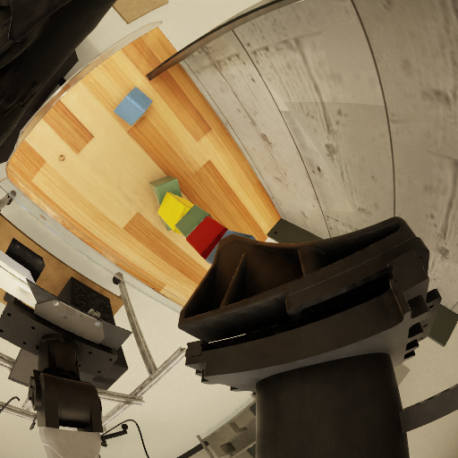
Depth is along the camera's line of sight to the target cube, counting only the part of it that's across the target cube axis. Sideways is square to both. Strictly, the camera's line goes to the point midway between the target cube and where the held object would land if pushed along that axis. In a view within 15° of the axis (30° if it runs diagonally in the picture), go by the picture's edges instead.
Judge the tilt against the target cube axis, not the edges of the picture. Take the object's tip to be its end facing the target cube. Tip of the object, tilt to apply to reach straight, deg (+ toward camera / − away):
9°
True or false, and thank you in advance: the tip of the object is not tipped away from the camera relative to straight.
False
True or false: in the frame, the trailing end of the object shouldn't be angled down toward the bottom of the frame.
False
